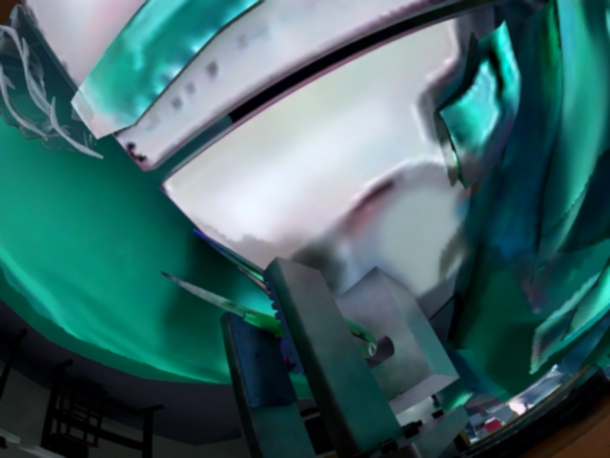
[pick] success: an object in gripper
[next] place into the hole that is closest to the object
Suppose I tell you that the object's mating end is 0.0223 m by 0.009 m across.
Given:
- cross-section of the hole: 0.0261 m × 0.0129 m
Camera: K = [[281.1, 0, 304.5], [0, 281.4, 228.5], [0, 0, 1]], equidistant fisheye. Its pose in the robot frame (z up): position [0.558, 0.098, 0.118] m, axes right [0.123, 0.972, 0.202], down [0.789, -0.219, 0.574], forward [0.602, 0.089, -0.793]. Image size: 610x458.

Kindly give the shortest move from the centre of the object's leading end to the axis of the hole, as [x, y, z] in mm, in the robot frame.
[0.4, -0.5, 2.7]

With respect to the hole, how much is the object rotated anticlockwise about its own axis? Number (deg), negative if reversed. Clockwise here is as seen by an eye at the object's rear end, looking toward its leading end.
0.0

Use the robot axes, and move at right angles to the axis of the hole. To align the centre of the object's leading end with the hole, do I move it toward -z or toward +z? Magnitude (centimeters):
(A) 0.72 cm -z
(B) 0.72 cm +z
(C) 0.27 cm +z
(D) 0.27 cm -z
C

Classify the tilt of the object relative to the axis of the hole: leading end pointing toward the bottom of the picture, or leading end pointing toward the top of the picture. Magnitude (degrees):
down, 4.0°

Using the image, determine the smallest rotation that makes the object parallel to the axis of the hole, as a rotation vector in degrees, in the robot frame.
[-3, 4, 1]

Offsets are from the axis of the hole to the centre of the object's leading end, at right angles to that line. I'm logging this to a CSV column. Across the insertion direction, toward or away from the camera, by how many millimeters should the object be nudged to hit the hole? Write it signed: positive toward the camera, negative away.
1.5

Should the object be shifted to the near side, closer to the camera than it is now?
Yes

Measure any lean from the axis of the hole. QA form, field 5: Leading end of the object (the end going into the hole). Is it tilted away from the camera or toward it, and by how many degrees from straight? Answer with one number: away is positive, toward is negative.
-2.6°

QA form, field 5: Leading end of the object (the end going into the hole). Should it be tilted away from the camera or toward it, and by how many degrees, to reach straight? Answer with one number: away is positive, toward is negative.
2.6°

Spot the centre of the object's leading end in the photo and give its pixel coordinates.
(370, 349)

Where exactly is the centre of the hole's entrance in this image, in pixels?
(374, 354)

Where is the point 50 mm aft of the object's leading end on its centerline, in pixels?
(306, 321)

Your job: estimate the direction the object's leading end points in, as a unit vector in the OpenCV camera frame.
[0.72, 0.52, 0.46]

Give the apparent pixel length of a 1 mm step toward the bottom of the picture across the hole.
1.7

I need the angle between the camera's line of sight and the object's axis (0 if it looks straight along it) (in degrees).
38.8°

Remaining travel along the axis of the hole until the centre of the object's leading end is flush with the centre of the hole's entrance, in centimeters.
0.31 cm

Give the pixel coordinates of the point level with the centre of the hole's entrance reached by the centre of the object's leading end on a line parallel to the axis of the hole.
(374, 350)

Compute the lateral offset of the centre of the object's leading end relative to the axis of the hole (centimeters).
0.28 cm
